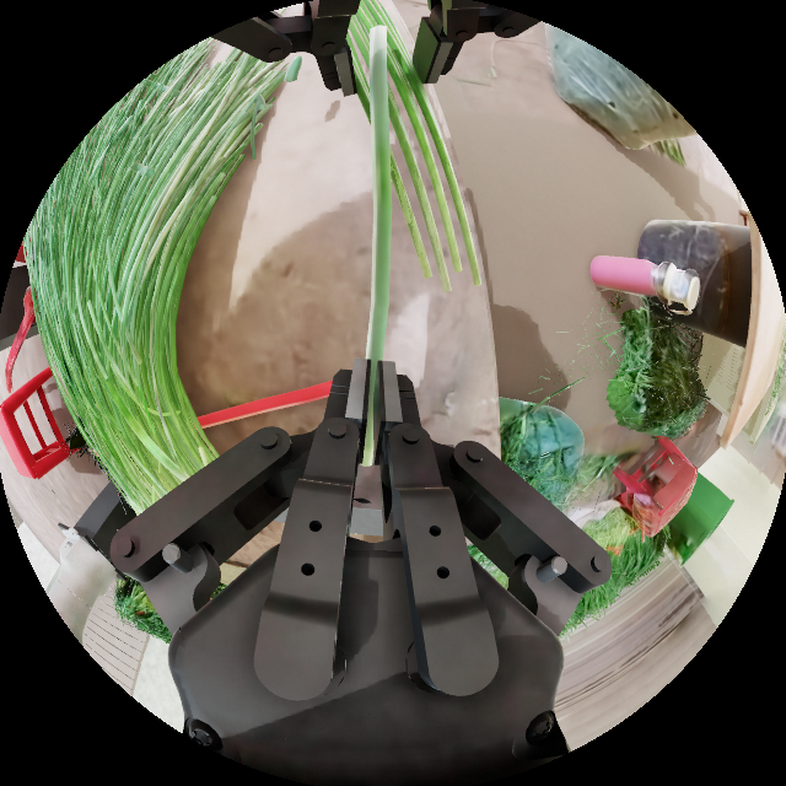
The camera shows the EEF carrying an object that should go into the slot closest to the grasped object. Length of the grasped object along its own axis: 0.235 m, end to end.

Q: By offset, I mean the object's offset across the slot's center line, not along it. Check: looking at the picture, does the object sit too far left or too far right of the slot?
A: Too far right
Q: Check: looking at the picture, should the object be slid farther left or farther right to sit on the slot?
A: Farther left
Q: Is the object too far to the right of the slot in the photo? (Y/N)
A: Y
